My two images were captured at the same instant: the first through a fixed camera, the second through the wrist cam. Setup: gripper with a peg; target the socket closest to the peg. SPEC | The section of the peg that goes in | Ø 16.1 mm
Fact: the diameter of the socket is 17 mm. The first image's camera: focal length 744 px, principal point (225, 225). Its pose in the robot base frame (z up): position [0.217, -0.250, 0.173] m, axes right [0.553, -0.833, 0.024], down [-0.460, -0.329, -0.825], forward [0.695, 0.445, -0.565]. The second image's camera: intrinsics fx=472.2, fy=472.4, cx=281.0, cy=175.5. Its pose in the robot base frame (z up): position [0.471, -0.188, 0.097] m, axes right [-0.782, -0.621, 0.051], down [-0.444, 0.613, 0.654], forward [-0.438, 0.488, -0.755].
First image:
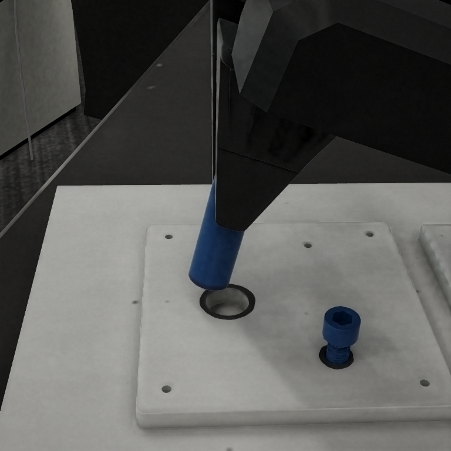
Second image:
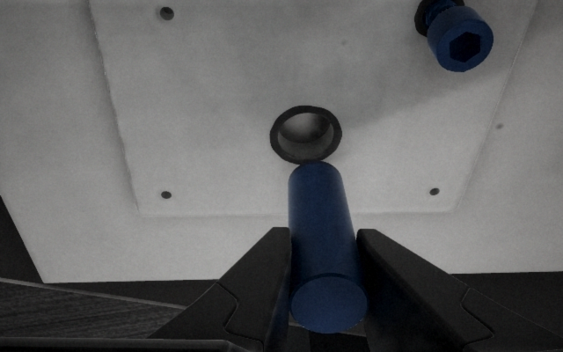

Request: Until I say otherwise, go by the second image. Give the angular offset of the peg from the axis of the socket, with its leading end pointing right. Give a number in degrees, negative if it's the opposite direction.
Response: +1
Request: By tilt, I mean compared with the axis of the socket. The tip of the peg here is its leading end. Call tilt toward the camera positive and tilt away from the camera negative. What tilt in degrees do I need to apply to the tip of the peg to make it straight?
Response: +14°
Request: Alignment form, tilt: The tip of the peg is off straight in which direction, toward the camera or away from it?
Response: The tip is off straight by 14° away from the camera.
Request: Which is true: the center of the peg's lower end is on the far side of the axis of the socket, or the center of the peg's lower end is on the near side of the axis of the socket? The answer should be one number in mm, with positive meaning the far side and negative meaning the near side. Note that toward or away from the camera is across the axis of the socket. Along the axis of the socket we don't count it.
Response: +7.9
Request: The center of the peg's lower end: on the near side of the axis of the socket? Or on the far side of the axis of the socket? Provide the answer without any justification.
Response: Far side
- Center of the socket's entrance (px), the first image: (227, 301)
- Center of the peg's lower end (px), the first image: (208, 278)
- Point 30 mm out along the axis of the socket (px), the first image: (229, 239)
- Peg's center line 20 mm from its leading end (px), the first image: (221, 235)
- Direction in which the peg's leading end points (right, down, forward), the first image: [-0.25, 0.84, 0.48]
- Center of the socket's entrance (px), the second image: (306, 136)
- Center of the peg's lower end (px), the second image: (315, 184)
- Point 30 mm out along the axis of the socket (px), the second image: (316, 206)
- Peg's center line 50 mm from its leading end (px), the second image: (329, 305)
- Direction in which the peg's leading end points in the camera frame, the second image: [0.01, -0.47, 0.89]
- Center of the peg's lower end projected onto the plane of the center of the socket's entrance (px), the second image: (310, 156)
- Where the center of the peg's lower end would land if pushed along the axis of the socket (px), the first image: (208, 304)
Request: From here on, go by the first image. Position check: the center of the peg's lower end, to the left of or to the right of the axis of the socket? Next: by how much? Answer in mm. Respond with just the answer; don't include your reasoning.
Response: Left, 7.6 mm
